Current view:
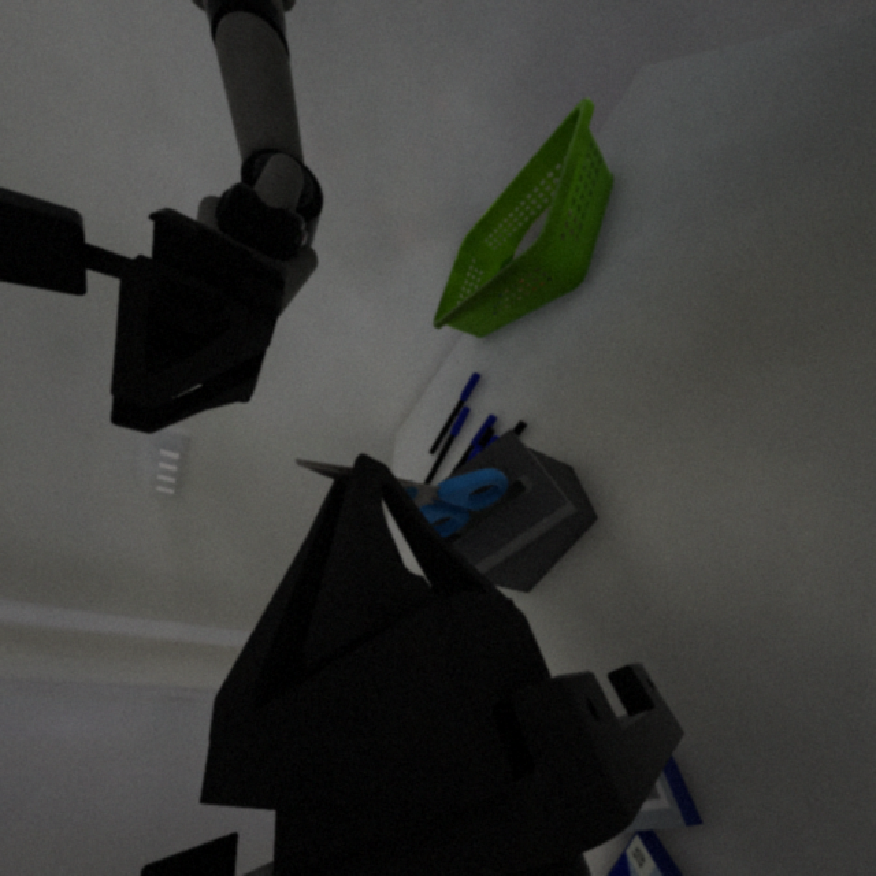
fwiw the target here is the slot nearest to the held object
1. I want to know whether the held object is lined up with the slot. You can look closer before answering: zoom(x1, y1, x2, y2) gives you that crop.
zoom(260, 310, 580, 630)
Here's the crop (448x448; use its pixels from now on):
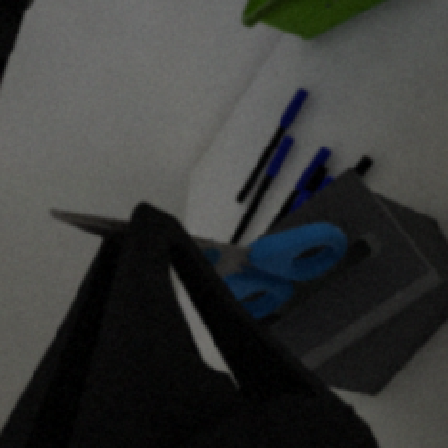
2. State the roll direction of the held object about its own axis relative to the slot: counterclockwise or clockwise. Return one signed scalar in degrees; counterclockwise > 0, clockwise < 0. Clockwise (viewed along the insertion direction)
0
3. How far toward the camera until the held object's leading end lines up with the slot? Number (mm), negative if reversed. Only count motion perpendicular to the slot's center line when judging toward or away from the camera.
+3.5
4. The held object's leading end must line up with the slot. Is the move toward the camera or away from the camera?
Toward
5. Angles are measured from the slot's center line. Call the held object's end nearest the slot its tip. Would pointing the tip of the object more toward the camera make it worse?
Yes
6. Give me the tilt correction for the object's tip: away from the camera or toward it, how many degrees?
Away from the camera, 5°
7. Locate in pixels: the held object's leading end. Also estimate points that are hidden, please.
(302, 281)
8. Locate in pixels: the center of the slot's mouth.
(311, 284)
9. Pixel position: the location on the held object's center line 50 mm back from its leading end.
(242, 264)
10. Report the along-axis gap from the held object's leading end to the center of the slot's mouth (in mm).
3.9 mm
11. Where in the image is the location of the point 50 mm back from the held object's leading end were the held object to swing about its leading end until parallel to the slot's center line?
(252, 268)
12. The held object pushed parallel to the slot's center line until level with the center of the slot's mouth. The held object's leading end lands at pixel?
(305, 282)
